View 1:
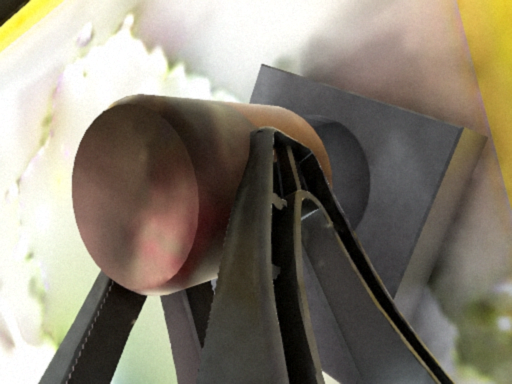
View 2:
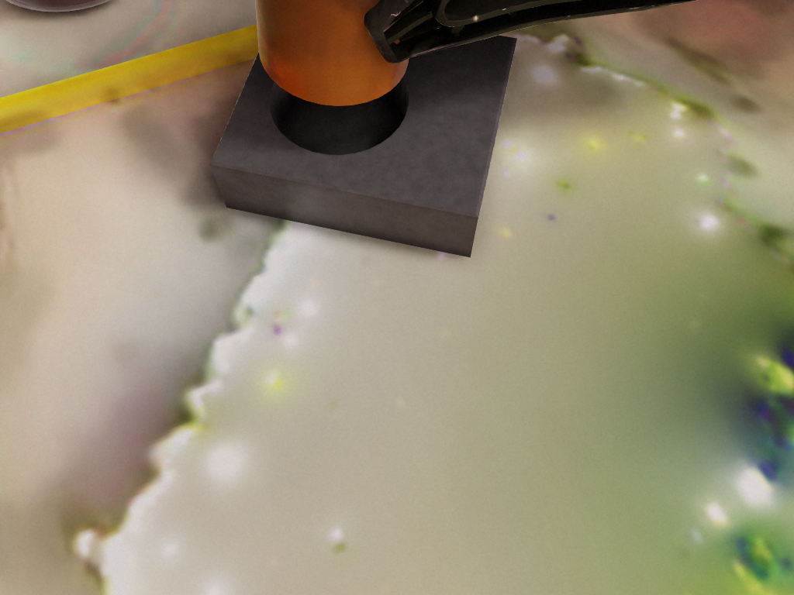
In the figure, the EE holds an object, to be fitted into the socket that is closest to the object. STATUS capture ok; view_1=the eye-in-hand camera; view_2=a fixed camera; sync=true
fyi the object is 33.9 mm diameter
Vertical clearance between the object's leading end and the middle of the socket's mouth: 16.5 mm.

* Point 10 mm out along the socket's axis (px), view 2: (336, 69)
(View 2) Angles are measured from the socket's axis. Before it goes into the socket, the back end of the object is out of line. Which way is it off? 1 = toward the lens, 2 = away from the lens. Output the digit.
2
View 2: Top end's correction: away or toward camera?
toward
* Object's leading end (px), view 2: (334, 50)
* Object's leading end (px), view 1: (264, 181)
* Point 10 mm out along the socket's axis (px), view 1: (283, 182)
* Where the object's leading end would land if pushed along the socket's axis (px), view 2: (339, 100)
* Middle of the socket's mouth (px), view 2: (339, 98)
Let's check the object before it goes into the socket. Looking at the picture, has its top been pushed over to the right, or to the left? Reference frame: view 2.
Right
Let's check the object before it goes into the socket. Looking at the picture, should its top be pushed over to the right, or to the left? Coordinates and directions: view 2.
Left
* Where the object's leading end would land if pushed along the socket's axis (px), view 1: (304, 184)
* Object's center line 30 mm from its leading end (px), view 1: (169, 192)
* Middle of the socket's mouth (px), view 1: (305, 184)
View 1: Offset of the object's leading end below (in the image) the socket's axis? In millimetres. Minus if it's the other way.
0.1
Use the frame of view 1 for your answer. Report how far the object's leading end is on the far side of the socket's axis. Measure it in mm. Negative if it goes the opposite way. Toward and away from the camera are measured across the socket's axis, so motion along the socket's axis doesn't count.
0.6
